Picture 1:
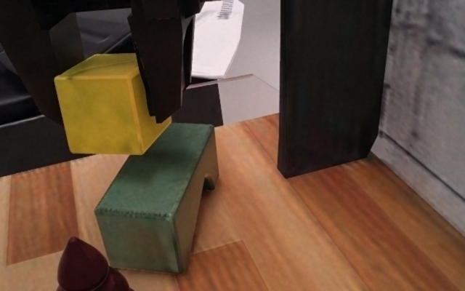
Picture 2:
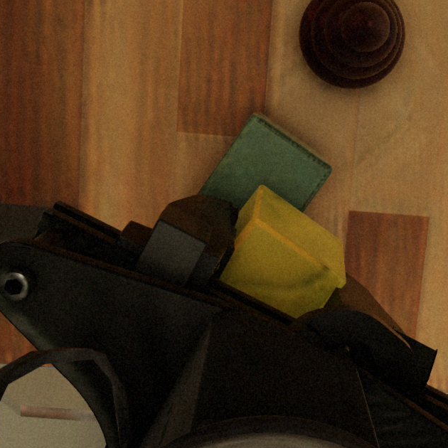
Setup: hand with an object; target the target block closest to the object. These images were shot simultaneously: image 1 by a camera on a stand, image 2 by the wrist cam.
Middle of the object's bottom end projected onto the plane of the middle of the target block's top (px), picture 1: x=129, y=163
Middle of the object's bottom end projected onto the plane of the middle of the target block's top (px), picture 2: x=272, y=240
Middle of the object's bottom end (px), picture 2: x=272, y=250
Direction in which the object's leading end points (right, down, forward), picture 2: [0.00, -0.29, 0.96]
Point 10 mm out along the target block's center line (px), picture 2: x=233, y=232
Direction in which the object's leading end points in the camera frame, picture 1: [0.09, 0.90, 0.42]
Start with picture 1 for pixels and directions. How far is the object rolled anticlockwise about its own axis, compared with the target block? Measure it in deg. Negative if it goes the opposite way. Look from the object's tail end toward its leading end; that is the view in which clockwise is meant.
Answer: -2
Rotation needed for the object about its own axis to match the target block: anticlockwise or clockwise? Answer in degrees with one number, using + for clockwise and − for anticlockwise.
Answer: -2
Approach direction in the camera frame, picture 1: [0.07, 0.84, 0.54]
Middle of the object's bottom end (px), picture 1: x=123, y=137
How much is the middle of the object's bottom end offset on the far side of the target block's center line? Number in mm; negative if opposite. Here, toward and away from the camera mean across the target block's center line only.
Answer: 3
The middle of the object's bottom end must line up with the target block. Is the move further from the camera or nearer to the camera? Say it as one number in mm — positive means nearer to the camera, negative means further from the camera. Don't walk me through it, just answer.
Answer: 3
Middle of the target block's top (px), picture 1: x=160, y=161
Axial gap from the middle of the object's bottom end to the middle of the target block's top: 12 mm
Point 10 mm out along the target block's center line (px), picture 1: x=156, y=139
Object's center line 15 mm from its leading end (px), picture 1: x=116, y=100
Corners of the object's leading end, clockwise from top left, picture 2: x=261, y=182, x=343, y=241, x=282, y=314, x=201, y=259
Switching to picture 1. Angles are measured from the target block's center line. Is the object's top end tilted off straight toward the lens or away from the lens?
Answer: Away from the lens, 8 degrees.
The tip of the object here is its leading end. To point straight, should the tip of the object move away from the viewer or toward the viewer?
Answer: away
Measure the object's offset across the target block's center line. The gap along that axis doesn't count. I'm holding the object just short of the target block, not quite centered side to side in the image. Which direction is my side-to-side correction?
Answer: Rightward.
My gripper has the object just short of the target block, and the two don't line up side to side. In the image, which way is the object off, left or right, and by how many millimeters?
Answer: Left, 12 mm
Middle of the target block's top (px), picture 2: x=235, y=225
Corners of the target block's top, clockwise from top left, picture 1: x=150, y=120, x=214, y=122, x=173, y=216, x=91, y=210
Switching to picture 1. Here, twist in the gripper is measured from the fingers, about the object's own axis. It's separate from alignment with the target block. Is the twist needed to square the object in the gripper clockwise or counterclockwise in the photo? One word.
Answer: counterclockwise
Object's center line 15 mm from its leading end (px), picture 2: x=269, y=272
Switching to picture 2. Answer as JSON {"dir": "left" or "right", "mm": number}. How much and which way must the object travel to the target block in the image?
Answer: {"dir": "left", "mm": 11}
